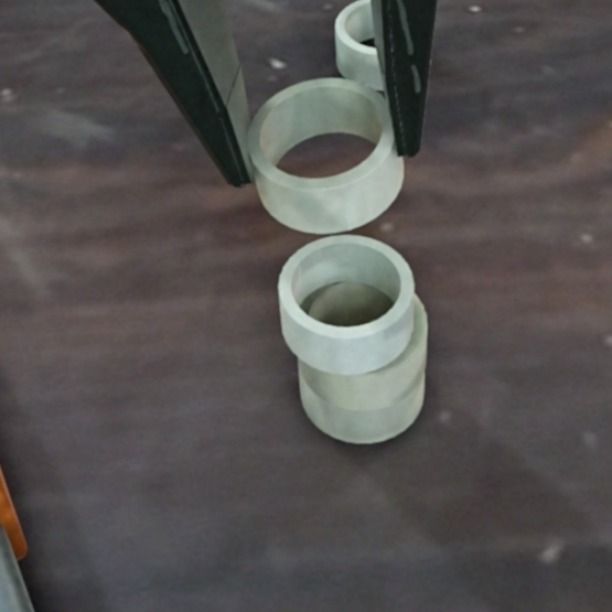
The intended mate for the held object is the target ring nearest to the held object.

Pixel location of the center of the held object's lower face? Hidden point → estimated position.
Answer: (330, 176)
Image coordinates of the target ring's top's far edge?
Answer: (343, 233)
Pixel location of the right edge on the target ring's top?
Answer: (414, 281)
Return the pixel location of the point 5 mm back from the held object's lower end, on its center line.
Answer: (325, 153)
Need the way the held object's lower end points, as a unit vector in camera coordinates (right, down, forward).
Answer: [0.19, 0.66, 0.73]
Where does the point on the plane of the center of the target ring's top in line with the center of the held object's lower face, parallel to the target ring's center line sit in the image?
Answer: (335, 278)
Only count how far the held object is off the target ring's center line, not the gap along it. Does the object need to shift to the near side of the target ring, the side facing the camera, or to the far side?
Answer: near
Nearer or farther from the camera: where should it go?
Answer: nearer
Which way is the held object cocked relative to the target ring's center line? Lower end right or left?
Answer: Right
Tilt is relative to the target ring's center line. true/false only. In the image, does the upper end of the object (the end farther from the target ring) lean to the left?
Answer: true
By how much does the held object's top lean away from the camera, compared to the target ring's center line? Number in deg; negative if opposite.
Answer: -4.5
